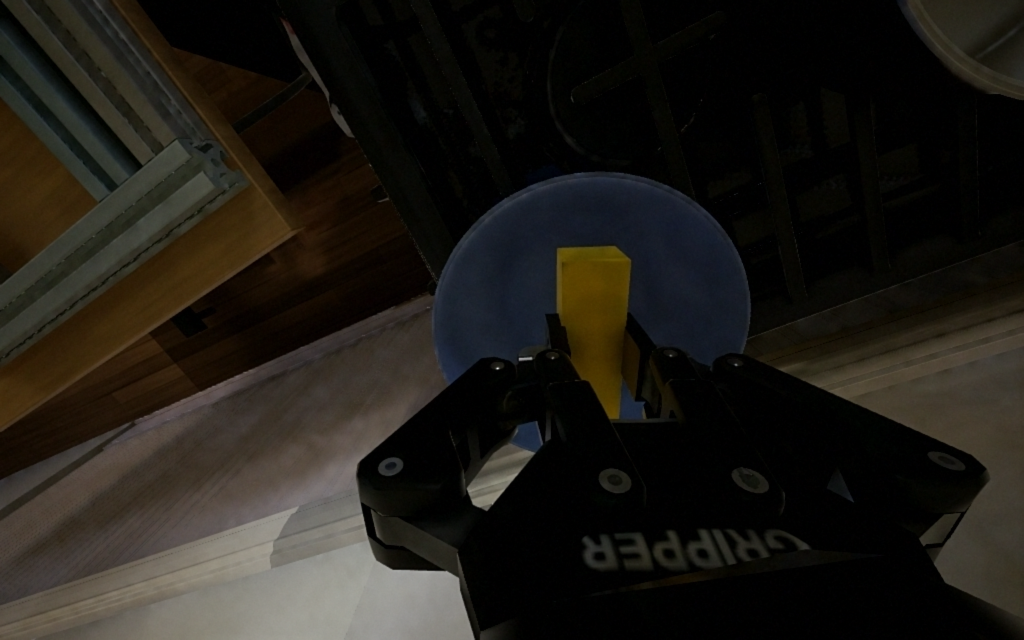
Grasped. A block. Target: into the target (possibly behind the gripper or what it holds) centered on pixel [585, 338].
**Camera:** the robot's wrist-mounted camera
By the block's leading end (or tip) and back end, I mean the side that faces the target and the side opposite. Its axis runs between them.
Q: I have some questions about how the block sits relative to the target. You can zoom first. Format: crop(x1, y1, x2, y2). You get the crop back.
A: crop(280, 0, 850, 570)
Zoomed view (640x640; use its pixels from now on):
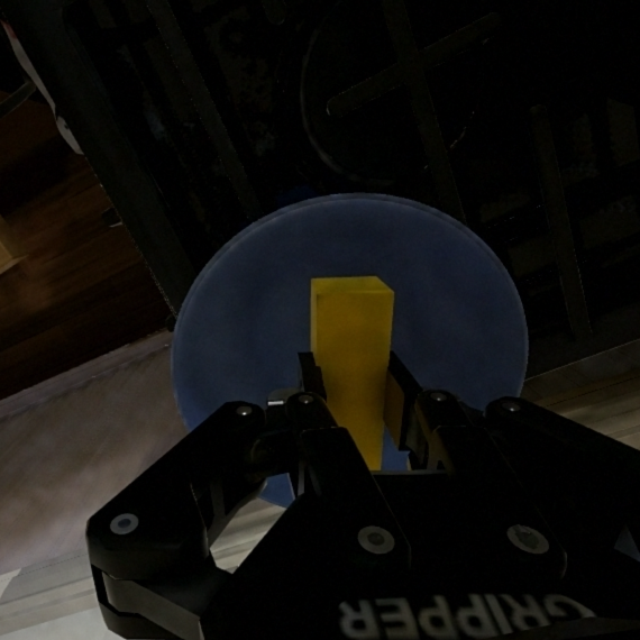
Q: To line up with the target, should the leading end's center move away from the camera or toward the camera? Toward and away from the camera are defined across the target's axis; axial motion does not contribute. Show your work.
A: Leading end at (340, 371), target at (343, 380)
Gap along the axis ≈ 20.0 mm
Pushed straight in, it lands at (335, 353)
Its miss has a component of 28.3 px toward the camera
Scale that way ≈ 1.89 px/mm
Offset = 28.3 / 1.89 = 15.0 mm
Final answer: away
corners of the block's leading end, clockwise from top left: (310, 278), (376, 275), (366, 450), (310, 451)
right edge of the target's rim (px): (522, 330)
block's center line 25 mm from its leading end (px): (349, 397)
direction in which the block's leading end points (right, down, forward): [0.04, -0.37, 0.93]
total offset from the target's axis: 15.0 mm
